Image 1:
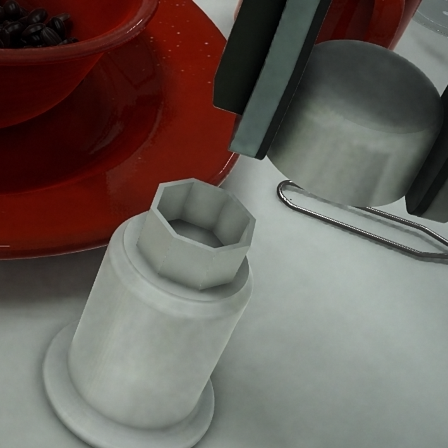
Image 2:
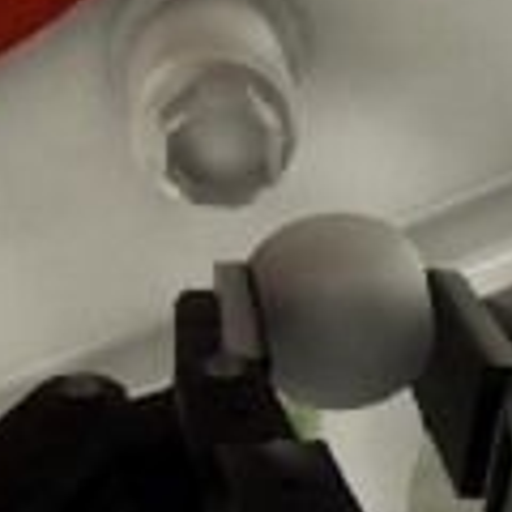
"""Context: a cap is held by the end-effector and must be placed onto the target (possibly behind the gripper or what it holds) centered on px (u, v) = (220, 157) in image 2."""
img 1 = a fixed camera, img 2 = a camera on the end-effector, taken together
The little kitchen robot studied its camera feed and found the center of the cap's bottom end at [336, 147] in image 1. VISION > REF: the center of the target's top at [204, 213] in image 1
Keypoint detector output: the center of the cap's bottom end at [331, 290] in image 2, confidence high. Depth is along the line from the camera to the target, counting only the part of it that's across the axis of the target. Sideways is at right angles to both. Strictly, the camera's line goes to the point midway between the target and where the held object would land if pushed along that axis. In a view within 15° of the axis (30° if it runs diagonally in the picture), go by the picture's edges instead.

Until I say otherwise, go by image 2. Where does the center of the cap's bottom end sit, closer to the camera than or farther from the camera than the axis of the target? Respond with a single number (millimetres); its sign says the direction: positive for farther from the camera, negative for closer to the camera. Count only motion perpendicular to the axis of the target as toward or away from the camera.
15.4

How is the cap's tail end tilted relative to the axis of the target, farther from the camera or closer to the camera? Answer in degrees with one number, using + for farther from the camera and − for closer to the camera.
6

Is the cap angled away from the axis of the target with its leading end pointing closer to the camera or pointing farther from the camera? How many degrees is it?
Closer, 6°

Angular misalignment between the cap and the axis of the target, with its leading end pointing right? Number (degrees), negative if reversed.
4

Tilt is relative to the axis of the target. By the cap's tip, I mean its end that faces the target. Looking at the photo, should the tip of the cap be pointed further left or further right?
It should be pointed further left.

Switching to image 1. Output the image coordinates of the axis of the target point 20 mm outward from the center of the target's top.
[233, 146]

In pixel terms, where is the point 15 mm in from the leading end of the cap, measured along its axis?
[369, 88]

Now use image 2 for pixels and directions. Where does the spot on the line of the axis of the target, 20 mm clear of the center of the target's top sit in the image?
[227, 199]

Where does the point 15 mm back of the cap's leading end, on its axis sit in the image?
[343, 346]

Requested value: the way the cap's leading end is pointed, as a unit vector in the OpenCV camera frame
[0.03, -0.56, 0.83]

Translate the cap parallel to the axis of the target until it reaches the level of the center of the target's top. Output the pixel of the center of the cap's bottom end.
[303, 207]

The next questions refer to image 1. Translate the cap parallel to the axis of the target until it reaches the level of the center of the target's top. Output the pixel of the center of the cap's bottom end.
[271, 267]
